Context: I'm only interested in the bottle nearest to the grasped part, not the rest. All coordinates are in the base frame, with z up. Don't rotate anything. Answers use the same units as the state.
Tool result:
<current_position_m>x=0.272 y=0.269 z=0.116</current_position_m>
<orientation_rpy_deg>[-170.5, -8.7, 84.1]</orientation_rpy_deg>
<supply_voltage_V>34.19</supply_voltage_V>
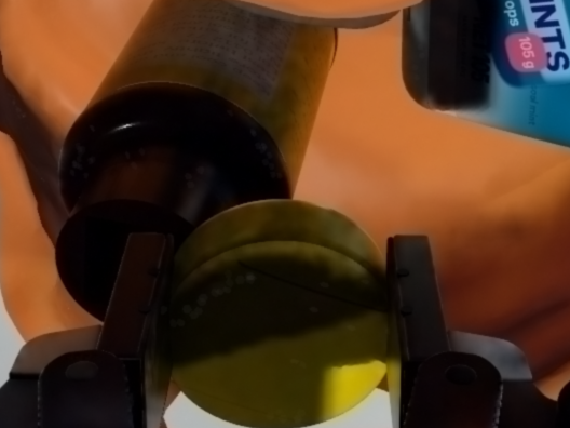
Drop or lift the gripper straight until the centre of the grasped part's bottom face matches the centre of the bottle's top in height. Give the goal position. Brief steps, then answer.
Now at x=0.272 y=0.269 z=0.116
Move by x=0.000 y=0.000 z=-0.007
x: 0.272 + 0.000 = 0.272
y: 0.269 + 0.000 = 0.269
z: 0.116 - 0.007 = 0.109
Final answer: x=0.272 y=0.269 z=0.109
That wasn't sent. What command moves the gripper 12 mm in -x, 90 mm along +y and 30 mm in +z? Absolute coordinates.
x=0.260 y=0.359 z=0.146
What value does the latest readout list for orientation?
[-170.5, -8.7, 84.1]
